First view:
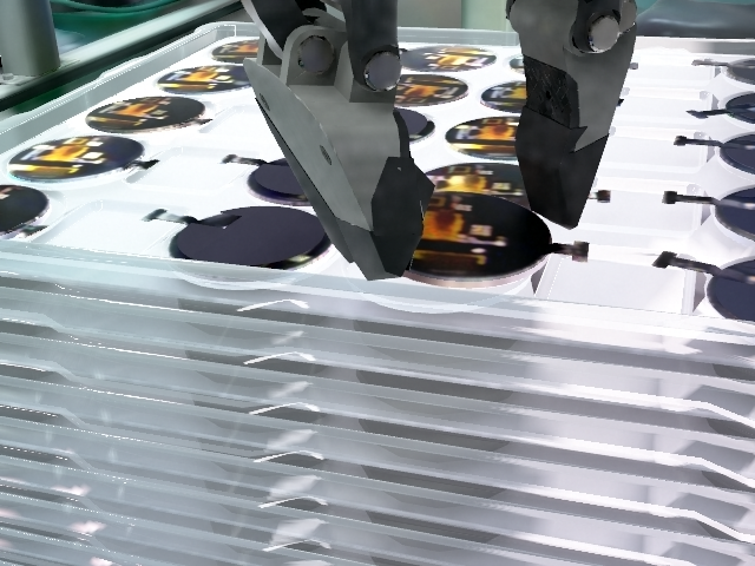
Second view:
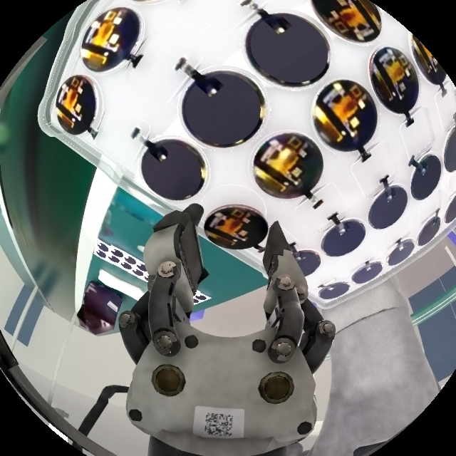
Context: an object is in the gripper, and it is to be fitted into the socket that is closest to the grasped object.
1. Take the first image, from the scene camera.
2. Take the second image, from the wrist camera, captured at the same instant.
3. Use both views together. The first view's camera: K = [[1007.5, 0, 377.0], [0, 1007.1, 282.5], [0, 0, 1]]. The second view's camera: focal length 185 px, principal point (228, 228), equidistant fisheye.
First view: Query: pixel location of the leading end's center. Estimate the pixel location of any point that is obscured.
(458, 242)
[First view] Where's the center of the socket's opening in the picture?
(437, 259)
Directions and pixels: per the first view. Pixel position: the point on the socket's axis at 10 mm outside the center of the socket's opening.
(437, 223)
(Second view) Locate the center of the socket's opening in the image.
(232, 215)
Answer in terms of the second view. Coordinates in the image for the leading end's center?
(236, 227)
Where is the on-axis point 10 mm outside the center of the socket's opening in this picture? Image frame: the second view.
(231, 224)
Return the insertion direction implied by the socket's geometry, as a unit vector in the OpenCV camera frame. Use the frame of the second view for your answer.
[0.07, -0.67, 0.74]
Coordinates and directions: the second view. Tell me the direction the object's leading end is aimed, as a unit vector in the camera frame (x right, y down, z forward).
[0.05, -0.74, 0.66]
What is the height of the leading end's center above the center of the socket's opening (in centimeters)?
0.67
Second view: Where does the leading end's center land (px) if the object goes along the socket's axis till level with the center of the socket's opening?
(236, 221)
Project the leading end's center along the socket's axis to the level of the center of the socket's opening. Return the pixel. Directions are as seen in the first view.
(458, 266)
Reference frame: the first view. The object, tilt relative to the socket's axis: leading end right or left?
left
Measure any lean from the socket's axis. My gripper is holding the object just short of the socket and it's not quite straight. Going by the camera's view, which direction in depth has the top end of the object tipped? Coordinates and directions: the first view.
Toward the camera
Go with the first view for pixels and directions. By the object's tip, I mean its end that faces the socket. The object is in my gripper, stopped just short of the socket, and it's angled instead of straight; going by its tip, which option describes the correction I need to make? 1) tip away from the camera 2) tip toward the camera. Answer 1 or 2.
2
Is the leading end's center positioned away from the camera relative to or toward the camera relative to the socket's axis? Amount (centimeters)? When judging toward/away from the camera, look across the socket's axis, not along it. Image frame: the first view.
0.41 cm toward
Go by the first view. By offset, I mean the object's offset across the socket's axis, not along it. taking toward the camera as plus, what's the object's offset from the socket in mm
+4.1 mm
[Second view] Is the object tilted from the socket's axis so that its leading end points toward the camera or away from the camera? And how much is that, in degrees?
6 degrees toward
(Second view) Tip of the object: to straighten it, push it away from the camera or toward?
Away
